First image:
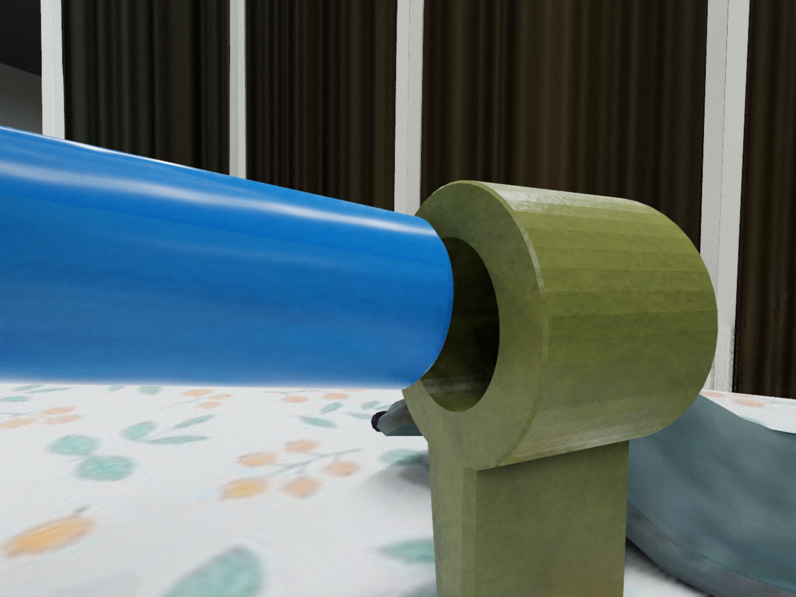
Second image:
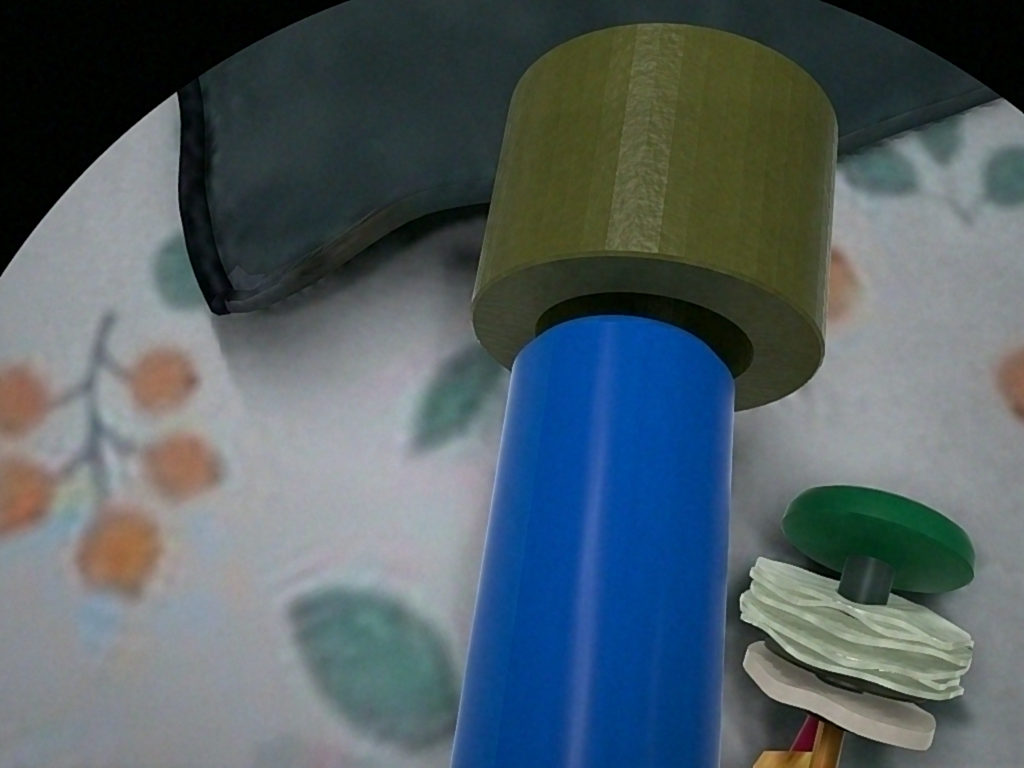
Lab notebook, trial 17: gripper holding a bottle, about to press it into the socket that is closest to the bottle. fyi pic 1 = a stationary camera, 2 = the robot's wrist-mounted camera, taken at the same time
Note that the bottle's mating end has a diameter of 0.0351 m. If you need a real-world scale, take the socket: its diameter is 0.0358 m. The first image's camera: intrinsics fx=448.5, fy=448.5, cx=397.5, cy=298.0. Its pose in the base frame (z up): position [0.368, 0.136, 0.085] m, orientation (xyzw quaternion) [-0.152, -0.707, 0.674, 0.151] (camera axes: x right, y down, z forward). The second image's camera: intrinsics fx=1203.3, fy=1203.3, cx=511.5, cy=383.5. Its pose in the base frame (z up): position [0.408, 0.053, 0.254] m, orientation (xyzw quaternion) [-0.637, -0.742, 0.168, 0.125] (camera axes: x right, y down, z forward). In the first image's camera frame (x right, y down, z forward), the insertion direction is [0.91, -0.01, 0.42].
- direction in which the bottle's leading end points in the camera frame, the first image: [0.89, 0.11, 0.45]
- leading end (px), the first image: [410, 303]
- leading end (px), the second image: [623, 370]
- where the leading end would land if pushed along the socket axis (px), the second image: [628, 332]
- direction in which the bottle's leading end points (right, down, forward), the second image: [0.13, -0.85, 0.51]
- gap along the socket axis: 6.8 mm
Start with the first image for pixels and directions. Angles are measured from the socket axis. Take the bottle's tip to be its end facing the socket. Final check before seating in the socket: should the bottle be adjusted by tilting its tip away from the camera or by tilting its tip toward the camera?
It should be adjusted by tilting its tip 2° toward the camera.
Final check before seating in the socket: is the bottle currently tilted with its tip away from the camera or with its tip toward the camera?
It is tilted with its tip 2° away from the camera.
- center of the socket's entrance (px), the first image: [445, 323]
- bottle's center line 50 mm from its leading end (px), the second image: [593, 677]
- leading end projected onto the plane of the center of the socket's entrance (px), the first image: [439, 303]
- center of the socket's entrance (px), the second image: [642, 345]
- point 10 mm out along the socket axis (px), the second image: [635, 401]
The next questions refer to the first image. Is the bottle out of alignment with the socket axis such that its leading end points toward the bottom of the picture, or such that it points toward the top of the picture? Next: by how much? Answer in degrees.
down, 7°
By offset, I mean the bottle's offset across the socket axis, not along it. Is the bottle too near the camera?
No
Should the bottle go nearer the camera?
Yes
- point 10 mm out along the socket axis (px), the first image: [402, 325]
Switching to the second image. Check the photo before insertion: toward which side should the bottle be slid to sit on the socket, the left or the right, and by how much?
The right, 2.6 mm
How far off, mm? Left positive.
2.6 mm
